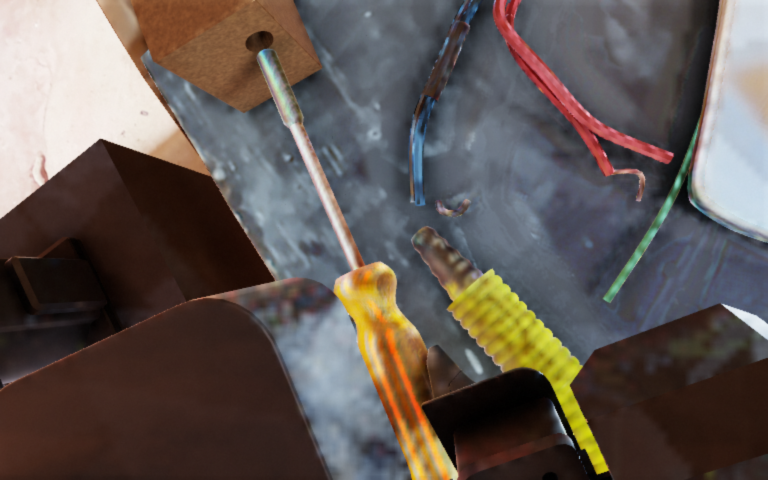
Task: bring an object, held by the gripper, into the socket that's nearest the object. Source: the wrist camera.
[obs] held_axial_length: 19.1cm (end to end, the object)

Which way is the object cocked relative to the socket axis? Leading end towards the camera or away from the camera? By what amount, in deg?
Towards, 0.7°

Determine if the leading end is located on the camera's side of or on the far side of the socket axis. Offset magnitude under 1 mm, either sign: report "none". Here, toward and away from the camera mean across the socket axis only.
Far side

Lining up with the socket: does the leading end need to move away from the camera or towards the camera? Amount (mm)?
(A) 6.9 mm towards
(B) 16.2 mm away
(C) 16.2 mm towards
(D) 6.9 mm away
A

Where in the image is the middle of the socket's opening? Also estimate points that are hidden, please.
(259, 41)

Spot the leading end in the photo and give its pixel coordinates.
(266, 54)

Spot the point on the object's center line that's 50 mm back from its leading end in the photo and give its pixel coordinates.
(310, 160)

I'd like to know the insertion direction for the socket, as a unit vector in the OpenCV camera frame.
[-0.39, -0.91, 0.17]

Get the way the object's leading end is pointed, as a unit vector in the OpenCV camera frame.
[-0.39, -0.91, 0.15]

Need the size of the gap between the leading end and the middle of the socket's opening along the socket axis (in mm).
1.9 mm

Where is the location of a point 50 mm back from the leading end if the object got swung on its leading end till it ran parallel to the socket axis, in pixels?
(309, 160)

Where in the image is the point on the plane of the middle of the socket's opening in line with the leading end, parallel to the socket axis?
(264, 50)
